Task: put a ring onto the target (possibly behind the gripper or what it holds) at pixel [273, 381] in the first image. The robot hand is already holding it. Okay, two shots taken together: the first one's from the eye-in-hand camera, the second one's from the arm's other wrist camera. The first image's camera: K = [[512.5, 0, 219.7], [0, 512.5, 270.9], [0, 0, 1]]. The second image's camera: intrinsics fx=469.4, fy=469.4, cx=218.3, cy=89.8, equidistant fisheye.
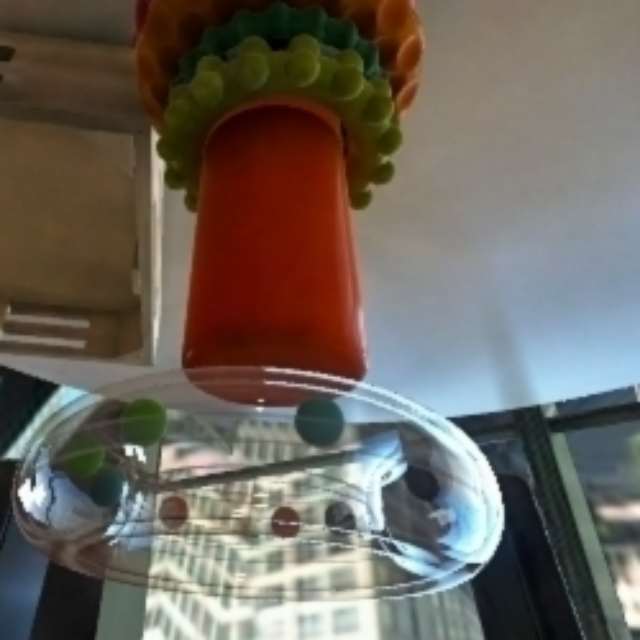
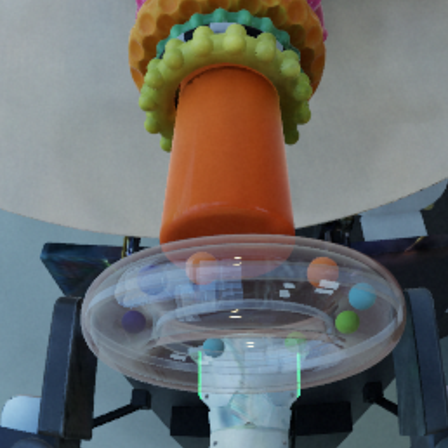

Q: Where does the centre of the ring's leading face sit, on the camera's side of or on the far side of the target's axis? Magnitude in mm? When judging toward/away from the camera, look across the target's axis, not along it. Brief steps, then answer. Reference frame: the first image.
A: The first image: leading end at (251, 449), target at (273, 381)
The second image: leading end at (243, 295), target at (227, 251)
Let g be the gap along the axis, d the offset away from the first image's camera, and s the offset to the right in the first image
s ≈ -4.6 mm
In the first image it looks 13.2 mm out along the axis: 0.93 g + 0.37 d + 0.01 s = 13.2
In the second image it looks 12.2 mm out along the axis: 0.84 g - 0.54 d + 0.04 s = 12.2
Solving: g = 14.4 mm, d = -0.5 mm
Answer: camera's side, 0.5 mm
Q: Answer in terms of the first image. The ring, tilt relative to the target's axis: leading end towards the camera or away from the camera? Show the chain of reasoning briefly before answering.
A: If it were straight, the ring would be seen about 75° from end-on
It's seen about 71° from end-on
Its tail end leans 75 - 71 = 4° towards the camera, so its leading end points away from the camera
Answer: away
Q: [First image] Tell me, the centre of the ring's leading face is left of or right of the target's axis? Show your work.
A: Leading end at (251, 449), target at (273, 381)
Gap along the axis ≈ 14.5 mm
Pushed straight on, it lands at (252, 380)
Its miss has a component of 21.4 px left
Scale that way ≈ 4.71 px/mm
Offset = 21.4 / 4.71 = 4.5 mm
Answer: left
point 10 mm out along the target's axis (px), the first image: (273, 428)
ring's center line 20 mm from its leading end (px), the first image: (248, 564)
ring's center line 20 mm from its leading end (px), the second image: (244, 365)
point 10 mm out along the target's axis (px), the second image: (226, 281)
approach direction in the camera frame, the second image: [0.02, -0.61, 0.79]
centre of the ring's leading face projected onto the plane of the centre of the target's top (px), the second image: (243, 252)
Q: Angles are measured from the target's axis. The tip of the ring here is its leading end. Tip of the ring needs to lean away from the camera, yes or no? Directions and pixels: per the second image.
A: Yes
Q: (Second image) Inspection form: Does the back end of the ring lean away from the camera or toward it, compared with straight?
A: The back end leans 5° away from the camera.
